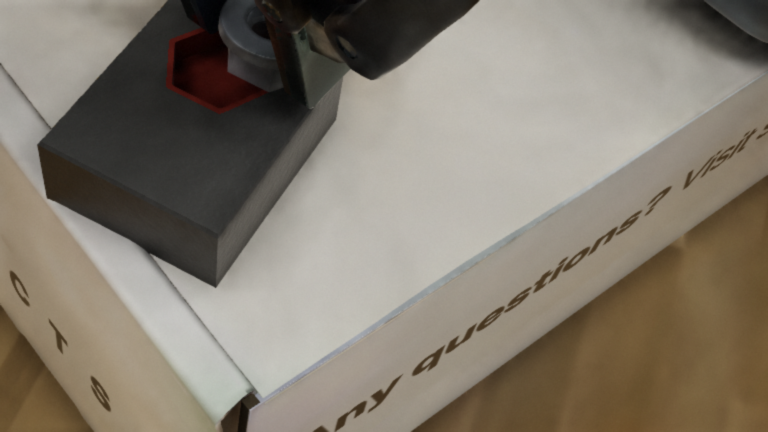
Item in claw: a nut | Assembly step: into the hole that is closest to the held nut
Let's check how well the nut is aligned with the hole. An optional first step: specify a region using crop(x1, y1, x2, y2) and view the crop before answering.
crop(120, 0, 450, 330)
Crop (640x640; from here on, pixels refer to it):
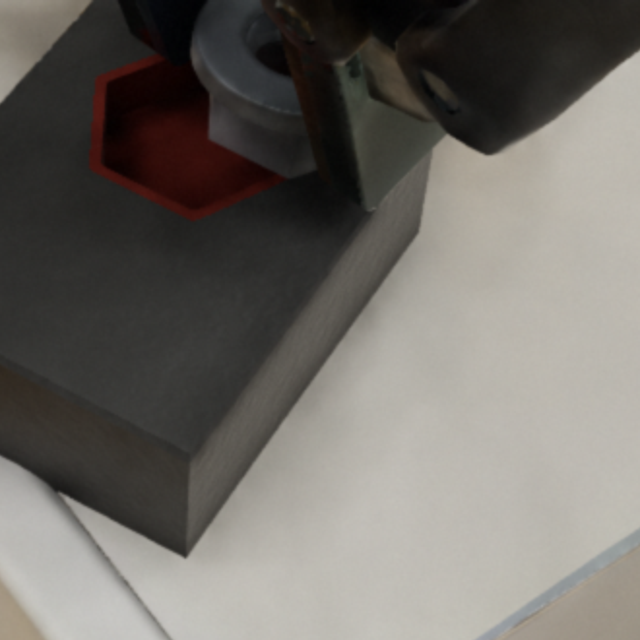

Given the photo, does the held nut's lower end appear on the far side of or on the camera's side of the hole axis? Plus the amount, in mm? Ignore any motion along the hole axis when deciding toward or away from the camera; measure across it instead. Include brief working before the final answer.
Bottom at (288,117), hole at (197,126)
Gap along the axis ≈ 4.0 mm
Pushed straight in, it lands at (286,139)
Its miss has a component of 5.5 px towards the camera
Scale that way ≈ 6.47 px/mm
Offset = 5.5 / 6.47 = 0.9 mm
Answer: camera's side, 0.9 mm

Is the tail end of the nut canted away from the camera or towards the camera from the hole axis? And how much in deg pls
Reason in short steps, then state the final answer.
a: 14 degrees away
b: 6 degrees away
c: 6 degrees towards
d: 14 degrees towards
If it were straight, the nut would be seen about 41° from end-on
It's seen about 47° from end-on
Its tail end leans 47 - 41 = 6° away from the camera, so its bottom points towards the camera
Answer: b
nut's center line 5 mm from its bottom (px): (292,85)
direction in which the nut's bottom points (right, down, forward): [-0.18, 0.63, 0.76]
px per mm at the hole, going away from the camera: 6.5
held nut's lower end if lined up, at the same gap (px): (197,104)
